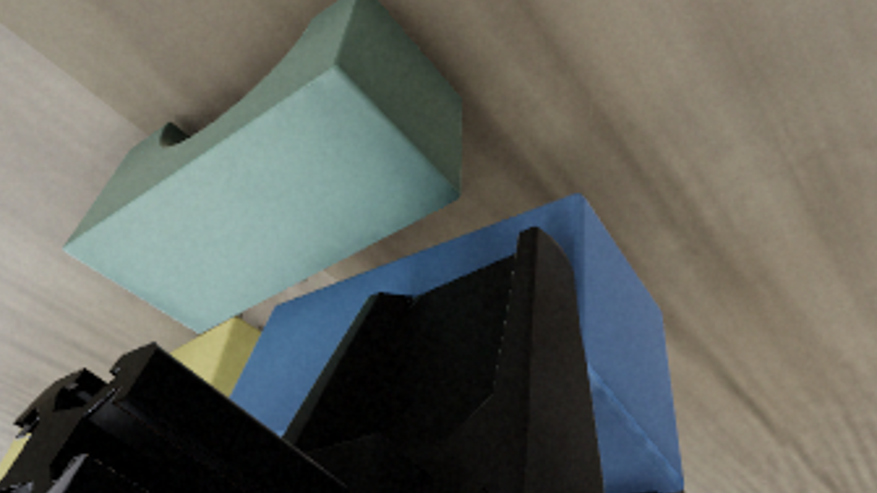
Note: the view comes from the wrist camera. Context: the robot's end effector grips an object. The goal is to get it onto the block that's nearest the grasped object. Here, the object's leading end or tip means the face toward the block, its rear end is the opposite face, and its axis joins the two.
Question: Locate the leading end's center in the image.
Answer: (456, 306)

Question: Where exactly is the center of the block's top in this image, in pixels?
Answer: (254, 225)

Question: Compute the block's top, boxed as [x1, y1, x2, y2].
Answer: [56, 63, 465, 337]

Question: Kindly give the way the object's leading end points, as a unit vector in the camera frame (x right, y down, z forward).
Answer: [0.14, -0.58, 0.80]

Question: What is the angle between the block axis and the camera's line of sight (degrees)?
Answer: 48 degrees

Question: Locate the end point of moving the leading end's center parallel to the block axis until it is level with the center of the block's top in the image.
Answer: (456, 283)

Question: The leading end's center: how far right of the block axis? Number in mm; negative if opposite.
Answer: 34.8

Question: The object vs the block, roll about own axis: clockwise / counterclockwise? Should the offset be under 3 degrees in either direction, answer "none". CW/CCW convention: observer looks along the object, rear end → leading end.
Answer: none

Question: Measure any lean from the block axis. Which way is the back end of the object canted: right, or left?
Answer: It's canted left.

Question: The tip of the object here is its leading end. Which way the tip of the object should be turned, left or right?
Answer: It should be turned to the left.

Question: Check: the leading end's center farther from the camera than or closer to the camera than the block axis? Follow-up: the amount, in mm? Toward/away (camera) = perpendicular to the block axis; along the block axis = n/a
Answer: farther, 6.9 mm
